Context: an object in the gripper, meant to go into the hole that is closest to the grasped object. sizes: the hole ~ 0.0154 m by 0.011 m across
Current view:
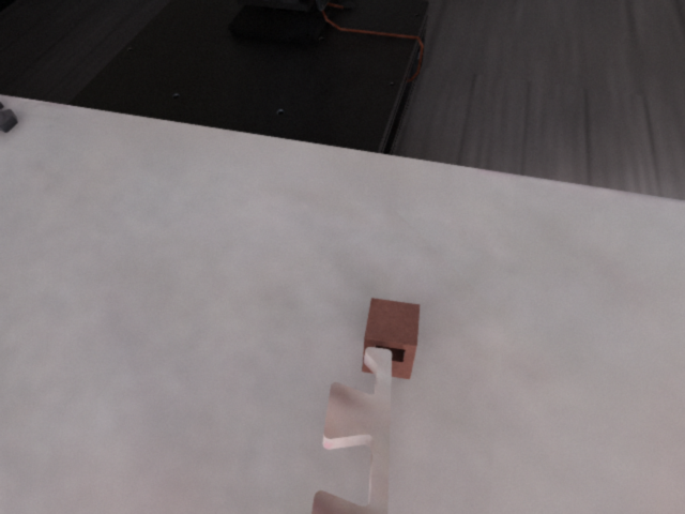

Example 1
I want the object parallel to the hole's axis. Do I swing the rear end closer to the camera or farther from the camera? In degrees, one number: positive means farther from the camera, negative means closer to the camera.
3
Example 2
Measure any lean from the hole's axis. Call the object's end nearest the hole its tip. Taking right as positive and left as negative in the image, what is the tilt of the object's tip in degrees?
-4°
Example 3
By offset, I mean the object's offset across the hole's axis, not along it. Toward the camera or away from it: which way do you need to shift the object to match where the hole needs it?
Away
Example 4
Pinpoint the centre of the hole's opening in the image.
(389, 353)
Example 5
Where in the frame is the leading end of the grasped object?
(377, 353)
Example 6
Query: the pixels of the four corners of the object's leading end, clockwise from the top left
(366, 346), (391, 349), (389, 360), (364, 357)
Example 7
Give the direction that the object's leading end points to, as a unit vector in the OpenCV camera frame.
[0.10, -0.63, 0.77]
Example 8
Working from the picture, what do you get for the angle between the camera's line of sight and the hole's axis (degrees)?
55
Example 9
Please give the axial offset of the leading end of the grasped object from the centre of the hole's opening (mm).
6.5
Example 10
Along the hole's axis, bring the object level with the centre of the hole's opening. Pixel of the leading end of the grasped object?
(379, 342)
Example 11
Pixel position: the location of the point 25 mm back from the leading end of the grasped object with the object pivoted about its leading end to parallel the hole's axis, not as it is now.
(371, 399)
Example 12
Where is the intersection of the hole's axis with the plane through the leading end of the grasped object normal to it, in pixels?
(387, 364)
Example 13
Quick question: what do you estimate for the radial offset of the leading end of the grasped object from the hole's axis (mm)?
9.8
